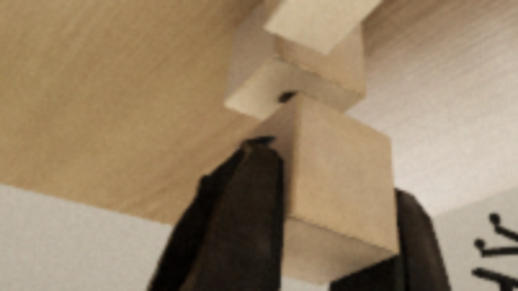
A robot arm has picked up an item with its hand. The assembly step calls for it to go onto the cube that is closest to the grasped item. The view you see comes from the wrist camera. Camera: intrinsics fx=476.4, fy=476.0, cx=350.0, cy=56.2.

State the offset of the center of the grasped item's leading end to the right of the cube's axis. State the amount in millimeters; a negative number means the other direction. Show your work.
Leading end at (313, 140), cube at (295, 102)
Gap along the axis ≈ 13.9 mm
Pushed straight on, it lands at (314, 97)
Its miss has a component of 19.0 px right
Scale that way ≈ 3.54 px/mm
Offset = 19.0 / 3.54 = 5.4 mm
Answer: 5.4

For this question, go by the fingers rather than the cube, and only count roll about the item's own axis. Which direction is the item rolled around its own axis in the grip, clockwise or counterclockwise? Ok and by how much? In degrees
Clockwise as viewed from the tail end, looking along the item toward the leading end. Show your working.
Across its leading end, its midline runs from (263, 119) to (357, 159)
Square in the fingers, that would run from (262, 120) to (358, 159)
So it's rolled about 2° clockwise
Answer: 2° clockwise

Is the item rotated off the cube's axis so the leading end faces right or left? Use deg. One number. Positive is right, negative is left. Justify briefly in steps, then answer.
Leading end at (313, 140)
20 mm back along its center line: (310, 213)
If it were straight, that would be at (311, 215)
The difference has a component of 1.5 px left
At about 4.24 px/mm, that's 1.5 / 4.24 = 0.4 mm
Its tail end leans asin(0.4 / 20) = 1° that way, so its leading end points right
Answer: 1

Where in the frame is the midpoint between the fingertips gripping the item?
(313, 182)

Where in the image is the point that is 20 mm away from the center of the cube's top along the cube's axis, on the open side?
(291, 167)

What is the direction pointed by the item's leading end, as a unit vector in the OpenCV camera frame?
[-0.02, -0.74, 0.67]
